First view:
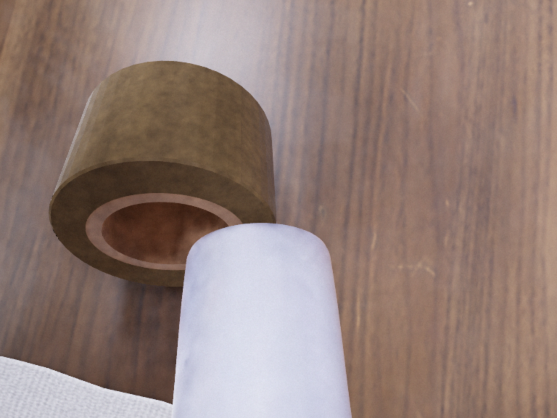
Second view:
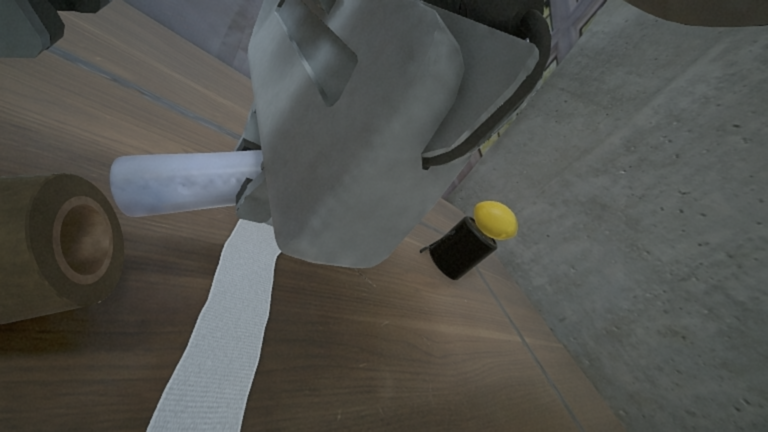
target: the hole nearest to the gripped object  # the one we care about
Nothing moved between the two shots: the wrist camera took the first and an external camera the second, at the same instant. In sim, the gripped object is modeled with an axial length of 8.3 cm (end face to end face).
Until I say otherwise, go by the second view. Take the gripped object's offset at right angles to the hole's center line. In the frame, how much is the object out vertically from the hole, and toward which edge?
23.6 mm, toward the top edge

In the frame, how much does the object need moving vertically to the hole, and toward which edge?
23.6 mm, toward the bottom edge

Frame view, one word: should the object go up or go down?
down

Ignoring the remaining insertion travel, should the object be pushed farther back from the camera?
No.

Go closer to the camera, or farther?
Closer.

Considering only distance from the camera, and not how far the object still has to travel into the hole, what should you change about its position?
Move it closer to the camera
